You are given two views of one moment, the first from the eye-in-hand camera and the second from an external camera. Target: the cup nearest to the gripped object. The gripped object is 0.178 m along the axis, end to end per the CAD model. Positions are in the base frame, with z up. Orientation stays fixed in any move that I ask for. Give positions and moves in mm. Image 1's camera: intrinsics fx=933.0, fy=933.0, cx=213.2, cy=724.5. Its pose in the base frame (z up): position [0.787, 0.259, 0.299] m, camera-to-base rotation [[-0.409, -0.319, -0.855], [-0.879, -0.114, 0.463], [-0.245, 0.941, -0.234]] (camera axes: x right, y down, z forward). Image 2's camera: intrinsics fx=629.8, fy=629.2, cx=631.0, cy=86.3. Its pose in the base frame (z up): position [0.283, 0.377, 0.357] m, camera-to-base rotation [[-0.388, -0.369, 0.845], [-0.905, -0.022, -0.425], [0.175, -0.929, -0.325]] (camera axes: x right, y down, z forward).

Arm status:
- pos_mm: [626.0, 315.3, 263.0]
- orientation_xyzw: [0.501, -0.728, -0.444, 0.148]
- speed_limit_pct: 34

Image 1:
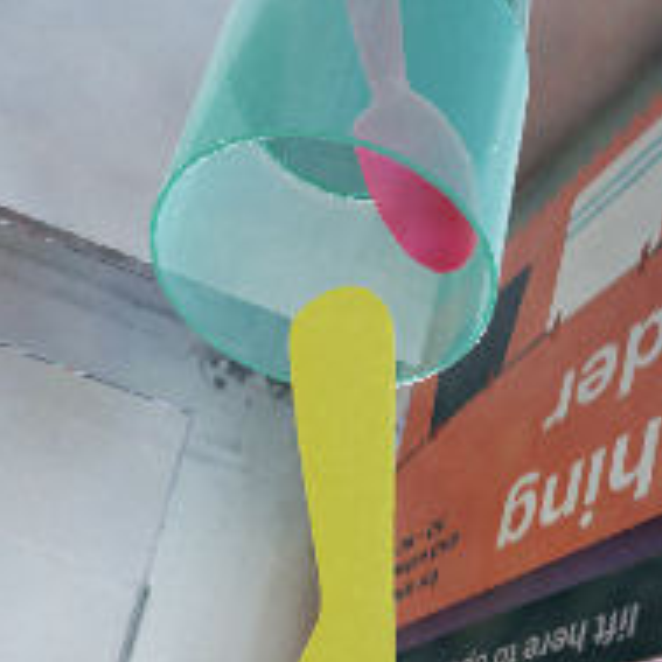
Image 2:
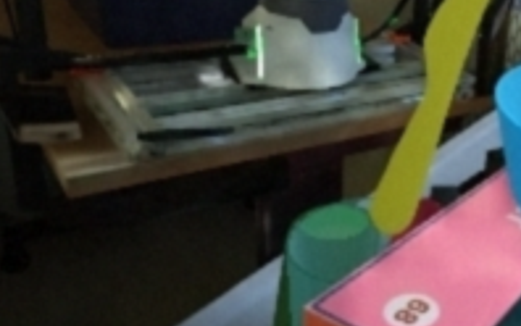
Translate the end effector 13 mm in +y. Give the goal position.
[626.0, 328.3, 263.0]
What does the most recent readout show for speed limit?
34%
